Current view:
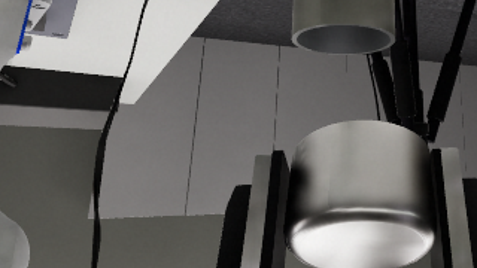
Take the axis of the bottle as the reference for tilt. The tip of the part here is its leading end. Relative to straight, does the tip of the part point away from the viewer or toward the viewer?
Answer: away
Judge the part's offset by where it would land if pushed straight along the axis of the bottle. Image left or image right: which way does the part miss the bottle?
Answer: Image right
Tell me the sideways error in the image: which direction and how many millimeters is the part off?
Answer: Right, 6 mm
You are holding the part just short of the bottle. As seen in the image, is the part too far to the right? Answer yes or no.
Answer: Yes
